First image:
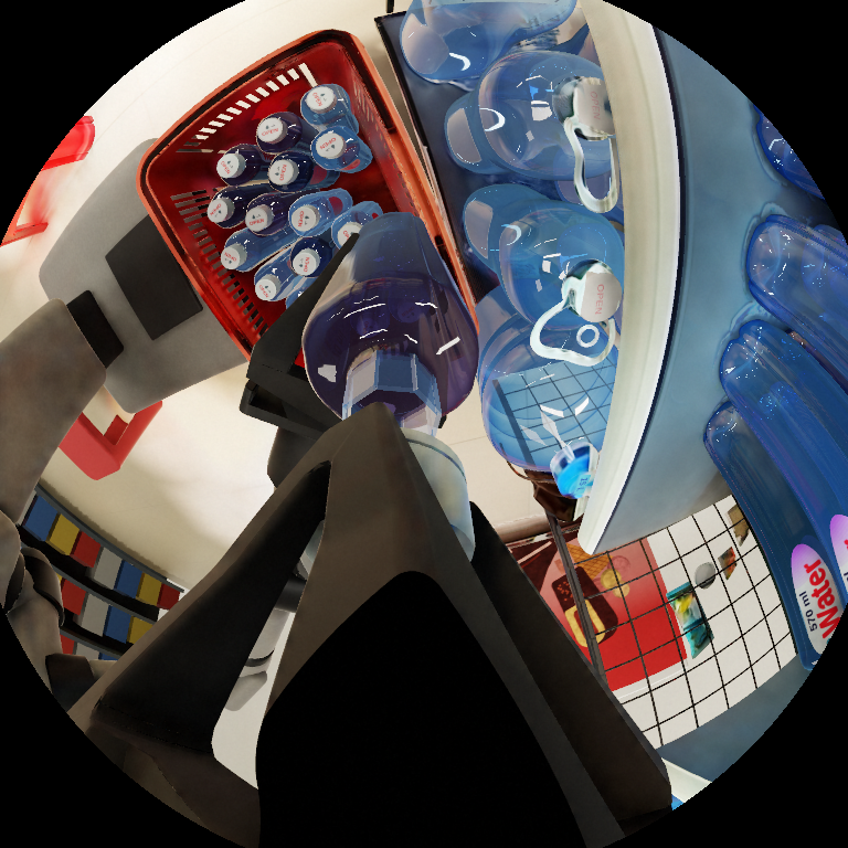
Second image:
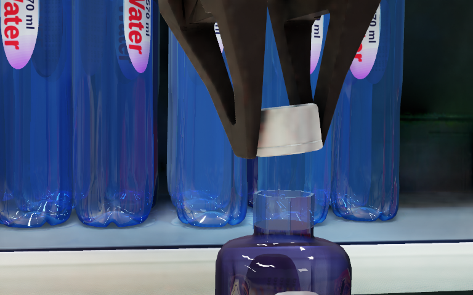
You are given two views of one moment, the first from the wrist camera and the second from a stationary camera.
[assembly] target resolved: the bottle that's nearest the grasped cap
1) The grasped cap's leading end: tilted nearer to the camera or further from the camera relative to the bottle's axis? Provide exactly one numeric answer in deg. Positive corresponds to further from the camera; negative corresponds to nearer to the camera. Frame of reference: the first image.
7
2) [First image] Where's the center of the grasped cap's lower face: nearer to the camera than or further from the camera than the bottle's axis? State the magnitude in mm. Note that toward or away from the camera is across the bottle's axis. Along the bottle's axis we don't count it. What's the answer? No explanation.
0 mm
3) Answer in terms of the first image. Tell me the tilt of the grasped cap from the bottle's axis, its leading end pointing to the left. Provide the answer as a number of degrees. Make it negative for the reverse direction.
-3
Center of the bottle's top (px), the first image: (390, 424)
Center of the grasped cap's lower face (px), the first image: (391, 483)
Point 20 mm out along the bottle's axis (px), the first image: (390, 489)
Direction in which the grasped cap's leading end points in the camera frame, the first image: [-0.03, -0.60, 0.80]
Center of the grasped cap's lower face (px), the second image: (285, 151)
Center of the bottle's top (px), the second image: (284, 193)
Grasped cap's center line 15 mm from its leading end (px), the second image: (281, 117)
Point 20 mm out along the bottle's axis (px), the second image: (285, 147)
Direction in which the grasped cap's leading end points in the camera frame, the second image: [0.11, 0.99, 0.07]
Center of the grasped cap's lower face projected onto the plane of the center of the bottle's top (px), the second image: (284, 193)
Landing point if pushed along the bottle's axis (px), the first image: (391, 425)
